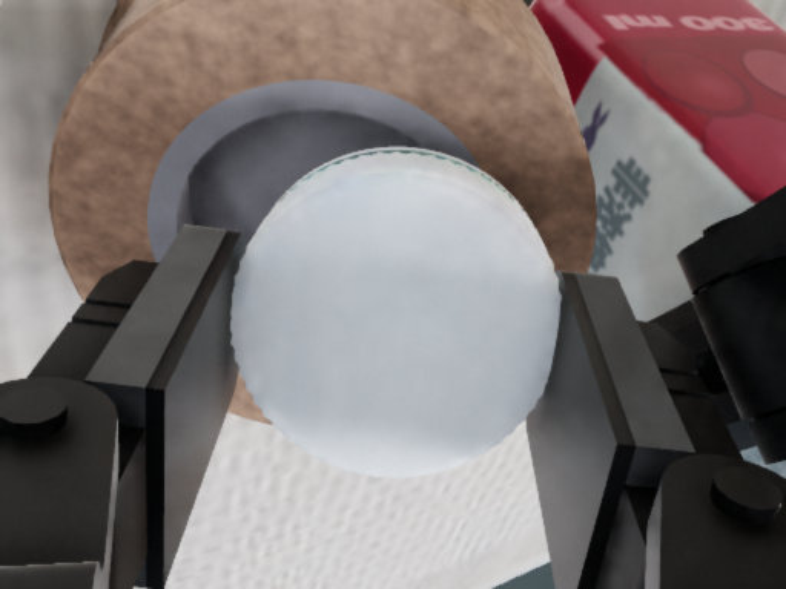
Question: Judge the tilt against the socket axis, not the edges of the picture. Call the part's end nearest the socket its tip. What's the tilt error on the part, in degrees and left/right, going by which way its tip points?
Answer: 2° right
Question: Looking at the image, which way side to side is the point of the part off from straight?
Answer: Right
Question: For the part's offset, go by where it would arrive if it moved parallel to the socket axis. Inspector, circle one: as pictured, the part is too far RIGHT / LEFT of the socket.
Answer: Right
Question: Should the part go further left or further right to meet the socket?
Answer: left
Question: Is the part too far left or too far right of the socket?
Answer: right
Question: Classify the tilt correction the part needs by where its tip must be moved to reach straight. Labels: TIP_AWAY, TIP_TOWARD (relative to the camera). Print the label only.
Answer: TIP_TOWARD
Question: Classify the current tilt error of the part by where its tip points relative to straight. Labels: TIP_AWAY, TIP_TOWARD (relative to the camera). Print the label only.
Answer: TIP_AWAY
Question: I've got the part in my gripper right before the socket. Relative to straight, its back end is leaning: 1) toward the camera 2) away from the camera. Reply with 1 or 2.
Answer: 1
